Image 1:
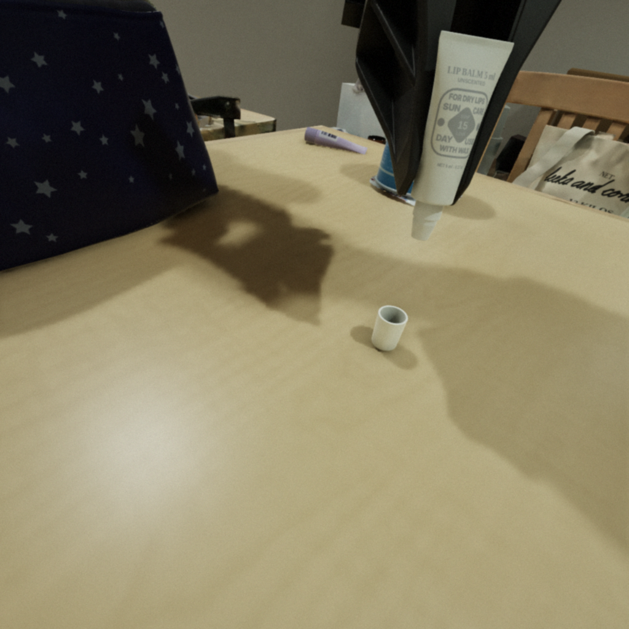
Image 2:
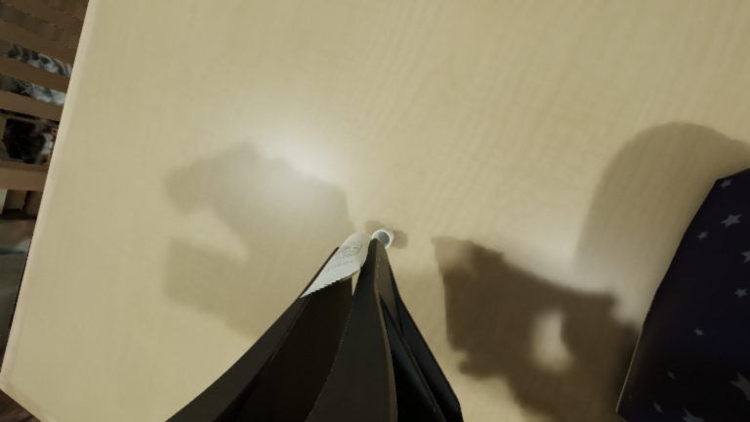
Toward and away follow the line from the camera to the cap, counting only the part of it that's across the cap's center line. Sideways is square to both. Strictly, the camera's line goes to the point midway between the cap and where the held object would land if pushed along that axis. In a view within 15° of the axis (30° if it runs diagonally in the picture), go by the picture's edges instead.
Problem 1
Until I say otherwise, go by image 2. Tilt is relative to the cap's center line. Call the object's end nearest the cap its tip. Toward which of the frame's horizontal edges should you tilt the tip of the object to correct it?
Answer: Toward the bottom edge

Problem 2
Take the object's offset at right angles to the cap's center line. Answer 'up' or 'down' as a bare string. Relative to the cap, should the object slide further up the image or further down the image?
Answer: down

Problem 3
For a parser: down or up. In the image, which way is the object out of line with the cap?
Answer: up
